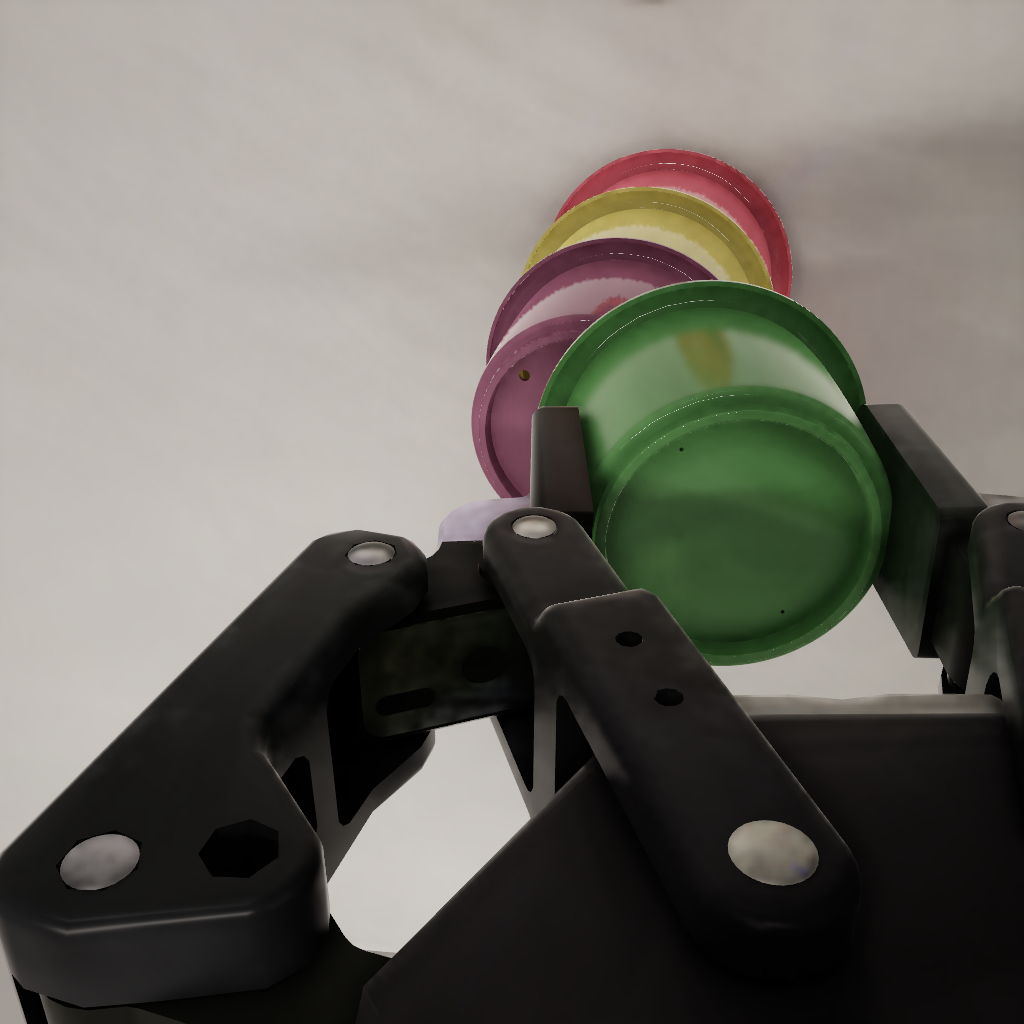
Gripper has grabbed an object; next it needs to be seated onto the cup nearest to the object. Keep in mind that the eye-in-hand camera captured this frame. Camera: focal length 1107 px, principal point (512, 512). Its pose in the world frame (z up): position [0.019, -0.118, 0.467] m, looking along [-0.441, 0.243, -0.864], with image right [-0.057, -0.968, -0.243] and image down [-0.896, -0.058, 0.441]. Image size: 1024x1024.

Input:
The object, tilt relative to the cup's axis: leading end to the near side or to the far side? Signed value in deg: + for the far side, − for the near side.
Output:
4.7
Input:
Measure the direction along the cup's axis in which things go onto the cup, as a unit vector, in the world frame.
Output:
[0.00, 0.00, -1.00]
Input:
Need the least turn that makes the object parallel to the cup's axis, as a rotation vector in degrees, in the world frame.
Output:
[-14, 0, 0]
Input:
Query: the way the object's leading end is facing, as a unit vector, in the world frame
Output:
[0.00, 0.24, -0.97]
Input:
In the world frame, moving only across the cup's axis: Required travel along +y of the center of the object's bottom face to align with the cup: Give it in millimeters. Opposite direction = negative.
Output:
22
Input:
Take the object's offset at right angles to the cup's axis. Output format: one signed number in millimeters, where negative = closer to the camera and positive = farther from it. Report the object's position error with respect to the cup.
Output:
-15
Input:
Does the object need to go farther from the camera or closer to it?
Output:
Farther from the camera, by 15 mm.
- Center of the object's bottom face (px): (697, 440)
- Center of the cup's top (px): (587, 441)
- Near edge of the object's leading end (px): (756, 283)
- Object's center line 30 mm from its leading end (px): (729, 521)
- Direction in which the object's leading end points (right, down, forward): [0.00, -0.44, 0.90]
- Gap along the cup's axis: 17 mm
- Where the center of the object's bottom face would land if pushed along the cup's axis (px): (706, 405)
